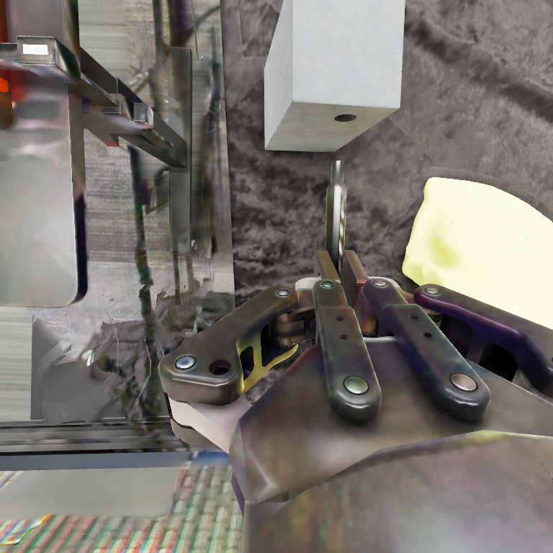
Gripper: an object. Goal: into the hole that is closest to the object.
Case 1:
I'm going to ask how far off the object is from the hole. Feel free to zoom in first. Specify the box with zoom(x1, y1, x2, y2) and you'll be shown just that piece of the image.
zoom(270, 90, 430, 250)
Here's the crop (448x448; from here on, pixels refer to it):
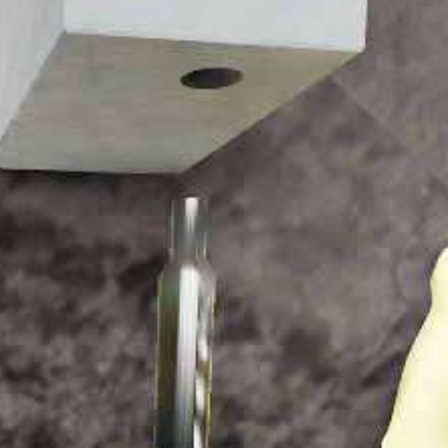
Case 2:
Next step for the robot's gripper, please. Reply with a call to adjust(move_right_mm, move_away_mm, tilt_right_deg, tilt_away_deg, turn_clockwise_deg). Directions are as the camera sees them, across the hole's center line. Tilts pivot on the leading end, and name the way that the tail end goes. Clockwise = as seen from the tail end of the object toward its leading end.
adjust(3.2, -2.4, 1, -4, 0)
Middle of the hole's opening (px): (211, 78)
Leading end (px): (190, 200)
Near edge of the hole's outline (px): (212, 67)
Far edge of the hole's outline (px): (210, 88)
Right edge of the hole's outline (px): (243, 76)
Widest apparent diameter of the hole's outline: 64 px
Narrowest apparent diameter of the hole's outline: 21 px
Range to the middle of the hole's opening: 17.5 cm
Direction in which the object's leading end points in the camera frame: [0.00, -0.98, -0.22]
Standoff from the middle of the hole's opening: 19.4 mm
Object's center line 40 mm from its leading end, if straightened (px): (185, 426)
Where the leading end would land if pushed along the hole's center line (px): (192, 84)
